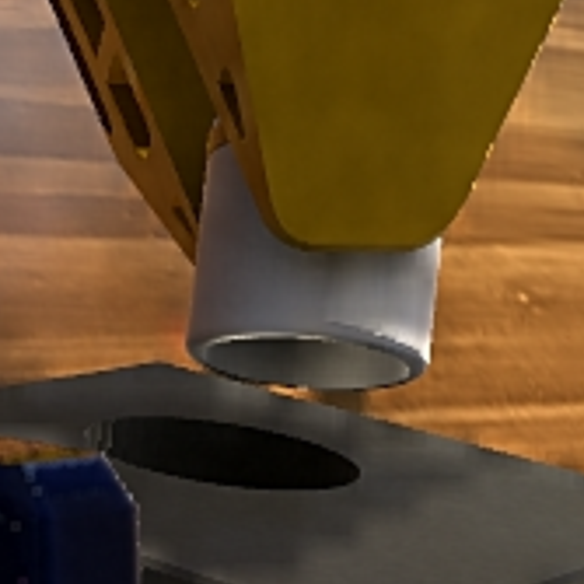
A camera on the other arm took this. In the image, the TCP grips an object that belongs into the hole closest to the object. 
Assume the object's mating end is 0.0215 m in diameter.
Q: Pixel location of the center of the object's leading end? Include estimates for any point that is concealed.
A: (304, 363)

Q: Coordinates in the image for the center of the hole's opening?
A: (220, 451)

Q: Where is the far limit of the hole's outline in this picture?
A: (227, 423)

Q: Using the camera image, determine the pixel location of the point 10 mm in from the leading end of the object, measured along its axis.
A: (316, 257)

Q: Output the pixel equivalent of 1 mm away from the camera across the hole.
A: 2.4

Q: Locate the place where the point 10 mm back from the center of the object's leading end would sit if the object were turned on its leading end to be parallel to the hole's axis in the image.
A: (323, 255)

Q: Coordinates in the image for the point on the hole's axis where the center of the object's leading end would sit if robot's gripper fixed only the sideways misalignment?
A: (237, 352)

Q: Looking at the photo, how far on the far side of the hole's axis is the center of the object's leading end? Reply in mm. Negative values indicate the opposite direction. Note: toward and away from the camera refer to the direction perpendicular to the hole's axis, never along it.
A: -0.9

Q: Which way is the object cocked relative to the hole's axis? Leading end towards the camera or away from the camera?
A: towards

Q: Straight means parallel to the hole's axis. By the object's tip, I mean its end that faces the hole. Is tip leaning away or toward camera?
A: toward

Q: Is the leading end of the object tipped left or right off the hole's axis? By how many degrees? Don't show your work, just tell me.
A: right, 3°

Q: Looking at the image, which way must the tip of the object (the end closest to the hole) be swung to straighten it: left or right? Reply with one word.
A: left
